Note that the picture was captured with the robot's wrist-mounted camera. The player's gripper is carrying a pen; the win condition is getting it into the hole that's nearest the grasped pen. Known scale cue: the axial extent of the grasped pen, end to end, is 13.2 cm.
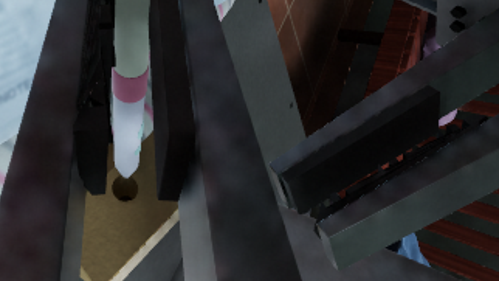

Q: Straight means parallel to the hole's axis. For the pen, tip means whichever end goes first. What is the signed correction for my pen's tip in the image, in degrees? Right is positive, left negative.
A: 1.7°
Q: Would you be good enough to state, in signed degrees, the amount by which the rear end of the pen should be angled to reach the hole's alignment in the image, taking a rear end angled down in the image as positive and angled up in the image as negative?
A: +4.7°
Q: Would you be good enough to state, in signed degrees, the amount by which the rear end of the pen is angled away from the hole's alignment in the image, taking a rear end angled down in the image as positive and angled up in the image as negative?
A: -4.7°
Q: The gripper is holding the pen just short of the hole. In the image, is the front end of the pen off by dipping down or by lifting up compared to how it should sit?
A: down
